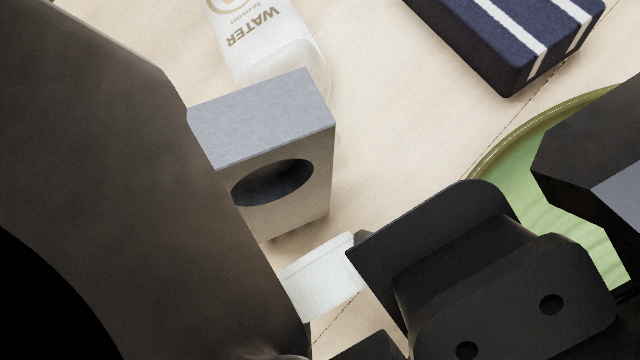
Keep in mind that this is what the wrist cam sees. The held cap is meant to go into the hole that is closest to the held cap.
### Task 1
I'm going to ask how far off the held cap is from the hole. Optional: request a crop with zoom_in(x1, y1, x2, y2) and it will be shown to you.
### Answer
zoom_in(150, 80, 400, 330)
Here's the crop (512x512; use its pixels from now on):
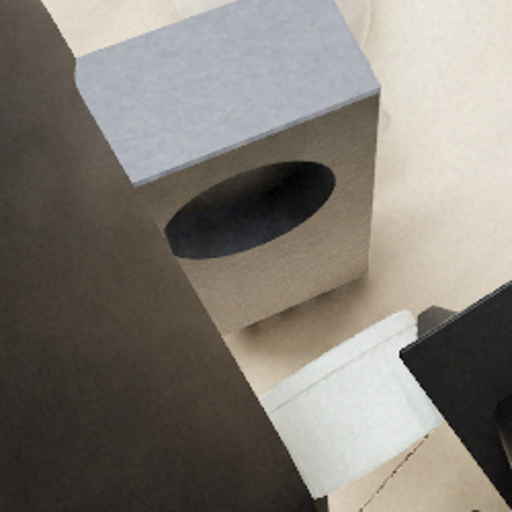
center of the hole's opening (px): (252, 213)
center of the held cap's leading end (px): (332, 355)
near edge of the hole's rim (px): (234, 175)
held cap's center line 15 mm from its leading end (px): (375, 429)
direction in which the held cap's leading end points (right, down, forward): [-0.52, -0.82, 0.23]
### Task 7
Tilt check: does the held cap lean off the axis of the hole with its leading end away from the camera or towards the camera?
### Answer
towards
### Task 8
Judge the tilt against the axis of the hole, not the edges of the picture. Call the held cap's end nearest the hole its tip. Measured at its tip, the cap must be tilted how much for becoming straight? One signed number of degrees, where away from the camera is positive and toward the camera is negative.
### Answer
+7°
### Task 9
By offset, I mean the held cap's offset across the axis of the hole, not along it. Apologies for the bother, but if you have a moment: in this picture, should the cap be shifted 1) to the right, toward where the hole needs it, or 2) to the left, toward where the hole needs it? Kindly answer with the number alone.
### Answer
2
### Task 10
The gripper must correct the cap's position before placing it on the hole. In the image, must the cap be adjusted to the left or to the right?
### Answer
To the left
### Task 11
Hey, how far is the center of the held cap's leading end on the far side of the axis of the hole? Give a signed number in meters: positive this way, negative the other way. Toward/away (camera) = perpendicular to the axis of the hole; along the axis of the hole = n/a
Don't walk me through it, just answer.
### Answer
-0.0006
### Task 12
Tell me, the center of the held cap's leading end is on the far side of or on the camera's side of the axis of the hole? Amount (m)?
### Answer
camera's side, 0.0006 m
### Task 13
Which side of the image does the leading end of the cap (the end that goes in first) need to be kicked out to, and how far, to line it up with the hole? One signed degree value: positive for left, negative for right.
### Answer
-7°
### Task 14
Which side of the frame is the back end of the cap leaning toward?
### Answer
Right
